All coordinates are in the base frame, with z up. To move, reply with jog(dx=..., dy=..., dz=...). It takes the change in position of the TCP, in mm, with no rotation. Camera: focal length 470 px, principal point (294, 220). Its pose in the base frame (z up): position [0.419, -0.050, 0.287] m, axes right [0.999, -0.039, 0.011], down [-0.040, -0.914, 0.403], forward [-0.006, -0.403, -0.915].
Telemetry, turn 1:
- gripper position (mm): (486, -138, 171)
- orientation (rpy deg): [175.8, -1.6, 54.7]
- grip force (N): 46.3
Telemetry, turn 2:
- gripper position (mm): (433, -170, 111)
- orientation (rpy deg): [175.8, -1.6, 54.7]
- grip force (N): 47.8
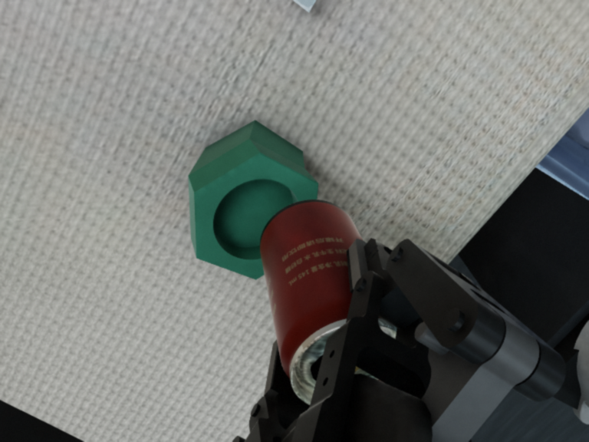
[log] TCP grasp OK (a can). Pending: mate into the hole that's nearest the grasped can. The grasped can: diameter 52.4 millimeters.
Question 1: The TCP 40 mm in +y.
jog(dx=0, dy=40, dz=0)
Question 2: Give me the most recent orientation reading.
[175.8, -1.6, 54.7]
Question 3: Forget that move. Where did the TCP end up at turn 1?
(486, -138, 171)
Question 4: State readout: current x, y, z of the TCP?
(433, -170, 111)
